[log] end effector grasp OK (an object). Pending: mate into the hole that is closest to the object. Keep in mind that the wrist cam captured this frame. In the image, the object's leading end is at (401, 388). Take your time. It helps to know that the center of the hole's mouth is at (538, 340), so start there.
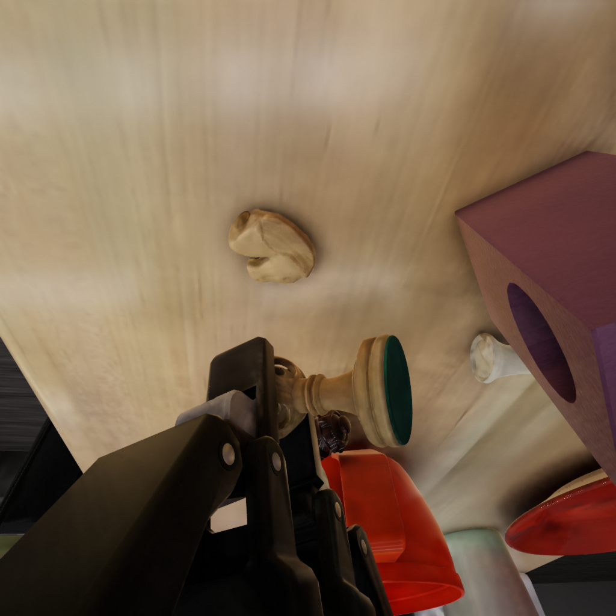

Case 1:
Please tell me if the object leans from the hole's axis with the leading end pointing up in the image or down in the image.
Down

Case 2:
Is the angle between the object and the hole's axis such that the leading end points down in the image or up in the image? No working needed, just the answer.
Down

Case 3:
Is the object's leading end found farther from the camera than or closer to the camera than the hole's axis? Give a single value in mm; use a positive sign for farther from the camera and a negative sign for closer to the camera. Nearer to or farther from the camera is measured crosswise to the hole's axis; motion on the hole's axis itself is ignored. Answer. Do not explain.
-8.1

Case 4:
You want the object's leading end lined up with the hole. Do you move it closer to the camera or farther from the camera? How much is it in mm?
Farther, 8.1 mm

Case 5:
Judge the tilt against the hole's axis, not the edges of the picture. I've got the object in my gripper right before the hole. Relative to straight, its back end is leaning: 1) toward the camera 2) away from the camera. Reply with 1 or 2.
2

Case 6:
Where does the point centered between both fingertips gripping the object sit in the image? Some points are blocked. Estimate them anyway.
(264, 372)

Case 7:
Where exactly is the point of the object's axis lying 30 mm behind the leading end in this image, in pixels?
(307, 394)

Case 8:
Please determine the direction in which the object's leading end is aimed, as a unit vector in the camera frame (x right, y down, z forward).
[0.89, -0.16, -0.44]

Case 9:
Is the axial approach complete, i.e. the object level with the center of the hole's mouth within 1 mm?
No

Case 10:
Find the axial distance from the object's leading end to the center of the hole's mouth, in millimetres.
38.4 mm

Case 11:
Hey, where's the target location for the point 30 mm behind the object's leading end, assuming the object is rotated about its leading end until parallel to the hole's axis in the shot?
(307, 419)

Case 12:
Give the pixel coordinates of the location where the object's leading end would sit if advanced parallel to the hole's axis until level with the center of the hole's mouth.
(546, 339)
